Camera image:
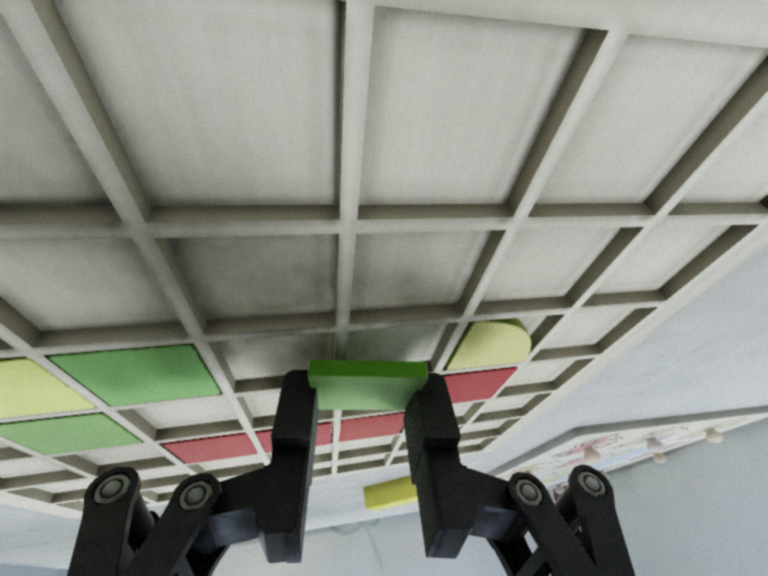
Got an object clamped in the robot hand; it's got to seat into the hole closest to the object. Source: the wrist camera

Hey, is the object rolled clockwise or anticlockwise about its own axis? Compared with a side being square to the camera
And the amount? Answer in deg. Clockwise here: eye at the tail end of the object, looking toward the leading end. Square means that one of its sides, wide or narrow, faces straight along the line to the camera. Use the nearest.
Clockwise, 3°

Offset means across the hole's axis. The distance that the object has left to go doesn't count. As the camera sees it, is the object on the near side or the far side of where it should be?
the near side

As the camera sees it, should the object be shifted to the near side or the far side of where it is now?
the far side

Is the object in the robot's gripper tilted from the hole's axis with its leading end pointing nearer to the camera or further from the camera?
Nearer

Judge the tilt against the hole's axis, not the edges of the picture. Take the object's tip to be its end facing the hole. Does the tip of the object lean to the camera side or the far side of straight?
It leans to the camera side, by 3°.

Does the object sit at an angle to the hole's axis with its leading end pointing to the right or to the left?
Right

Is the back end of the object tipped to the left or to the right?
left

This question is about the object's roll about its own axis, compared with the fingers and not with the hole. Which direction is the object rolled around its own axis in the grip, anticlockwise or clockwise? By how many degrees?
Anticlockwise, 2°

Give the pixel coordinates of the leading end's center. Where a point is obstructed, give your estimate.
(365, 380)

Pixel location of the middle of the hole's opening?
(396, 354)

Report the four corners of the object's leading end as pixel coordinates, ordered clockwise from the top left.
(308, 359), (427, 361), (409, 397), (316, 396)

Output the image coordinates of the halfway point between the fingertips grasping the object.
(363, 404)

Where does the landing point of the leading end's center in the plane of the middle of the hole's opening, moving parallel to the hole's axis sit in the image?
(362, 358)
